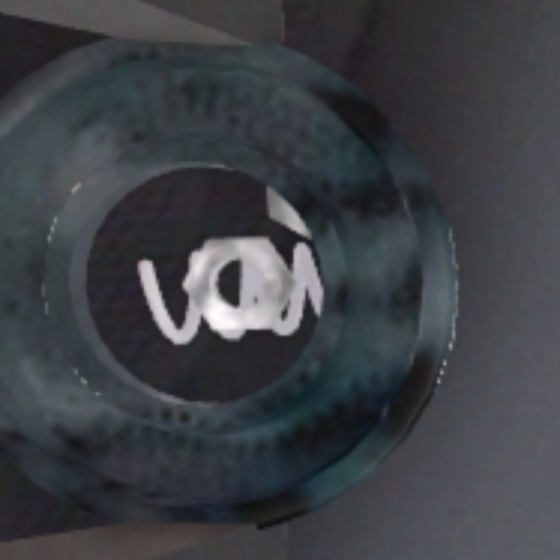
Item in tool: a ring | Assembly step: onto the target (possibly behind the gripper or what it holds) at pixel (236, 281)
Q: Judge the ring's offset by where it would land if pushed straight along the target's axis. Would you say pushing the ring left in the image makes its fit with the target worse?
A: Yes

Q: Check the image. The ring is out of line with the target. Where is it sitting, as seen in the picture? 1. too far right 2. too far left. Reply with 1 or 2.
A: 2

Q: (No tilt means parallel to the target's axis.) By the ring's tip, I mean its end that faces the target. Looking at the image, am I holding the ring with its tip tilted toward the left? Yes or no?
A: No

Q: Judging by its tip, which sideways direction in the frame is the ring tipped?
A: Right

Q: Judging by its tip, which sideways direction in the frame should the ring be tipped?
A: Left
